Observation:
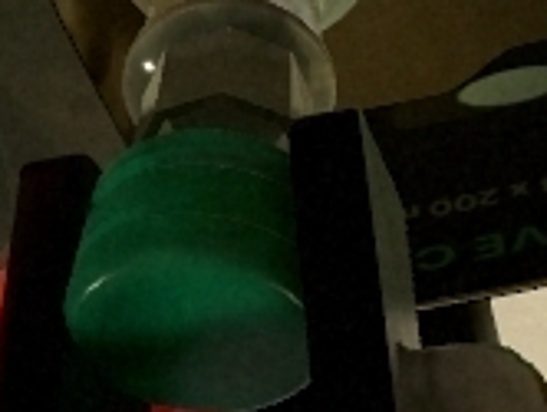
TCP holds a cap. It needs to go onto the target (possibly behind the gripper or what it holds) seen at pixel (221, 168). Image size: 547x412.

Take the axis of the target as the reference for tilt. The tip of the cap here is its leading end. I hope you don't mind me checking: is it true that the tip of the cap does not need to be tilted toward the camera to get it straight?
Yes
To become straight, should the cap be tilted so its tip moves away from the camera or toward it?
It should be tilted so its tip moves away from the camera.
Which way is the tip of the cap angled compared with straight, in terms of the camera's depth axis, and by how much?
Toward the camera, 3°
